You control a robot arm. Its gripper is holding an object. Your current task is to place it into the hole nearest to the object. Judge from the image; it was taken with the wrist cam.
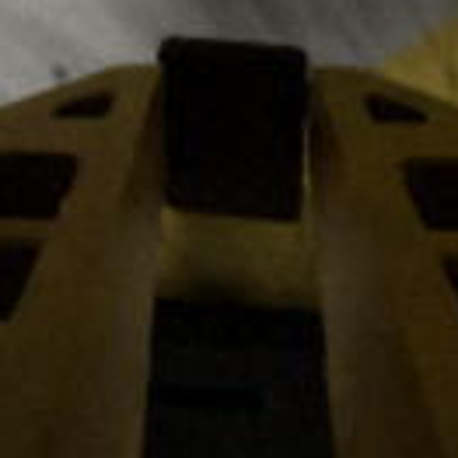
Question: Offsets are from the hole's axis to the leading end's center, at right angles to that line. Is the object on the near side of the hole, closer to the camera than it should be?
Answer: No
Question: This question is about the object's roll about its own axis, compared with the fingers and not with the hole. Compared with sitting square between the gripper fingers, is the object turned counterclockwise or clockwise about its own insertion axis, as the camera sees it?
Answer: Clockwise
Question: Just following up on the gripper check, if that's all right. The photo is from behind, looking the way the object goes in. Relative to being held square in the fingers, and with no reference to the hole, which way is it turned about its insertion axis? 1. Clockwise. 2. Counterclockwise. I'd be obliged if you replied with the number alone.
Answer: 1
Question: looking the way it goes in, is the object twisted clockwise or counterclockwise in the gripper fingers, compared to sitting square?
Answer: clockwise
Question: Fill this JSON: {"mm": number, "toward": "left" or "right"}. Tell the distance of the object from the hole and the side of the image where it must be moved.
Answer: {"mm": 4, "toward": "left"}
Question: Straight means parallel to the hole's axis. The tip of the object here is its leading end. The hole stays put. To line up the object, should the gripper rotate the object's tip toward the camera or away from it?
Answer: Rotate the tip 5° away from the camera.
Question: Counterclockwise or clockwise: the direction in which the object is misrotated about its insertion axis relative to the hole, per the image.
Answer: clockwise
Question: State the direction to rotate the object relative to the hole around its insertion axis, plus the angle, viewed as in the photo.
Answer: counterclockwise, 4°
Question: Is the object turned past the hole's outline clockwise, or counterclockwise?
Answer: clockwise
